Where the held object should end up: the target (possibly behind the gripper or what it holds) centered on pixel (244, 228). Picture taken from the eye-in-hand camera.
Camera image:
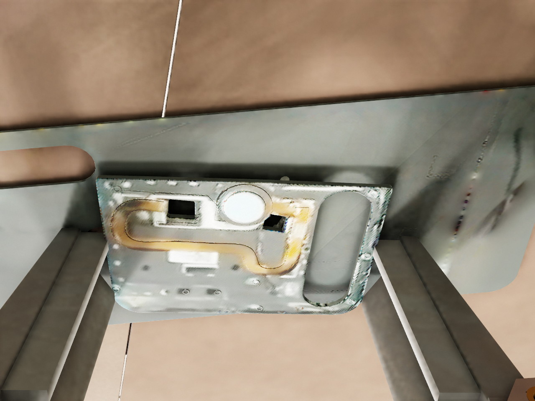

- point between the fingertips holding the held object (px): (241, 255)
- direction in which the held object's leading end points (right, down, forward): [-0.04, -0.64, 0.77]
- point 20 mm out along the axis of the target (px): (246, 288)
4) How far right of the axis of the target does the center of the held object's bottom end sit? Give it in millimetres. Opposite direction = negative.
-0.6
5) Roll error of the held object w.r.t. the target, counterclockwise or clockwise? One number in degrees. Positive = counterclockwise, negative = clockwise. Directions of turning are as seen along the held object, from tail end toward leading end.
-8
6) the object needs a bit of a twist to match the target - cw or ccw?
ccw
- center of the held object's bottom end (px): (242, 250)
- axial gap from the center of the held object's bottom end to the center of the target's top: 3.8 mm
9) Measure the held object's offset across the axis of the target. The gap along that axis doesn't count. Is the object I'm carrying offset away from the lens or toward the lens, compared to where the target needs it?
It's offset away from the lens.
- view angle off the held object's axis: 45 degrees
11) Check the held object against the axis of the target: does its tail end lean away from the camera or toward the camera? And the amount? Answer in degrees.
toward, 1 degree
